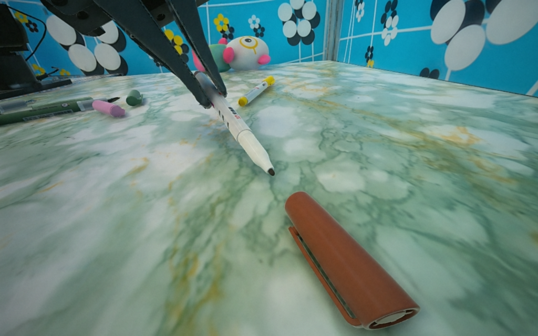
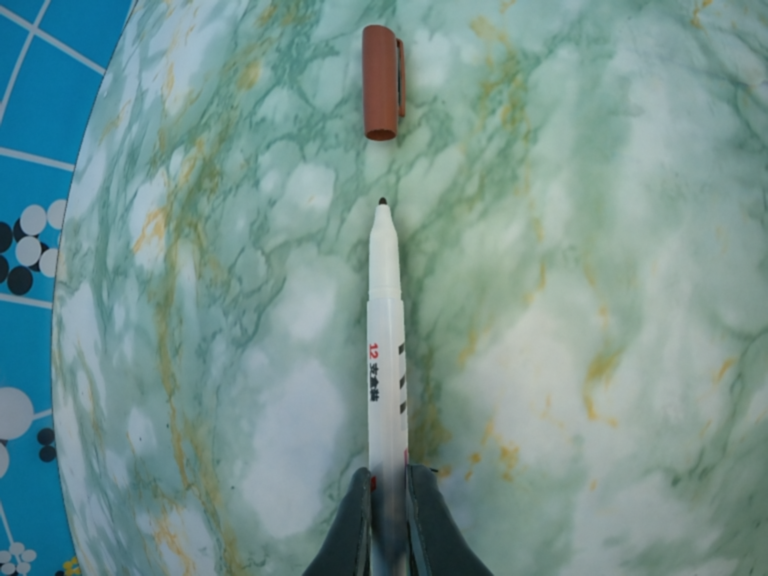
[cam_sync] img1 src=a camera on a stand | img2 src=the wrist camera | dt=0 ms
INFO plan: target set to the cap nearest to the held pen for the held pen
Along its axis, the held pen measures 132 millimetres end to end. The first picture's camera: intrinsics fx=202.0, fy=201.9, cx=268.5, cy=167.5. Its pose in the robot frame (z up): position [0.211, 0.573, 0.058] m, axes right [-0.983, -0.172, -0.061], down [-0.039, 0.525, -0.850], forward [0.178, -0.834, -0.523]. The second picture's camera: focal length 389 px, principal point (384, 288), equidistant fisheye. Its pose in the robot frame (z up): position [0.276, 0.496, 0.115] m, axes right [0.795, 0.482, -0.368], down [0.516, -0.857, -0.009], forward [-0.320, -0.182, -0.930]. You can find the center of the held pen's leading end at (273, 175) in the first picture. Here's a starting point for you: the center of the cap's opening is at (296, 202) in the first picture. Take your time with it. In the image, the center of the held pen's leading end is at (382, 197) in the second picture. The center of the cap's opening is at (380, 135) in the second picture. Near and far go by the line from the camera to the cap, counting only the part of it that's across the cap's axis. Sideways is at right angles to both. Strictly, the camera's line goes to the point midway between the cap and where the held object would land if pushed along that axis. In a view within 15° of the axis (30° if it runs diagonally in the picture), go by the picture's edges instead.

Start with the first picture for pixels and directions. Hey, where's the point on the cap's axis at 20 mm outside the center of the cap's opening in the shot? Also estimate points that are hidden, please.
(275, 176)
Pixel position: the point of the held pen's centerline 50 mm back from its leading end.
(233, 121)
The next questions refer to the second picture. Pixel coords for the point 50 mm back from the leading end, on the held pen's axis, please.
(386, 364)
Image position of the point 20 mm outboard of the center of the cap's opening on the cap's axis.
(382, 195)
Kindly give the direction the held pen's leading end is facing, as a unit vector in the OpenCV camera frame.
[-0.02, -0.96, 0.27]
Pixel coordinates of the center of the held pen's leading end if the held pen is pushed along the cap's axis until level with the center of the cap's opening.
(381, 134)
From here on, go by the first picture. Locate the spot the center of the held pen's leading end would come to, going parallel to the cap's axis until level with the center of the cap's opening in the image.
(296, 202)
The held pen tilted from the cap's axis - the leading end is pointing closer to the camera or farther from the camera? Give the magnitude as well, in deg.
farther, 15°
